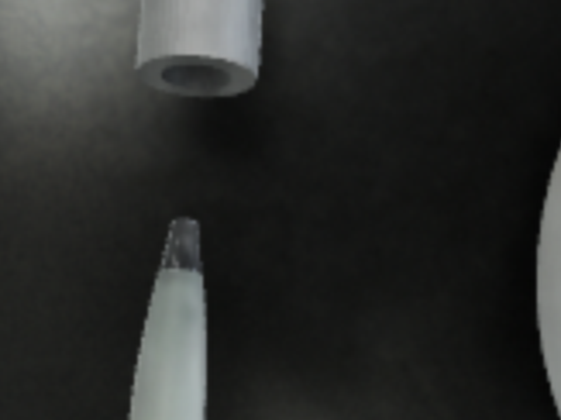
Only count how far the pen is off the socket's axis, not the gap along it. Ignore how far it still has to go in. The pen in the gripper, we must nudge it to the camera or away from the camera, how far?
To the camera, 5.7 mm.

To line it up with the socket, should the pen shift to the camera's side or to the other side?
the camera's side

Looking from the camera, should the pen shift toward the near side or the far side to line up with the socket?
Near side

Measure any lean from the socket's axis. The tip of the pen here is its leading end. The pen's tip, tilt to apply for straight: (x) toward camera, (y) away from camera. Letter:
x

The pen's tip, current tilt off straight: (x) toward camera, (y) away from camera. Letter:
y

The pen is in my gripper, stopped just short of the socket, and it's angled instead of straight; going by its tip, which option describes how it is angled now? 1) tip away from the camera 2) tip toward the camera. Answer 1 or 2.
1
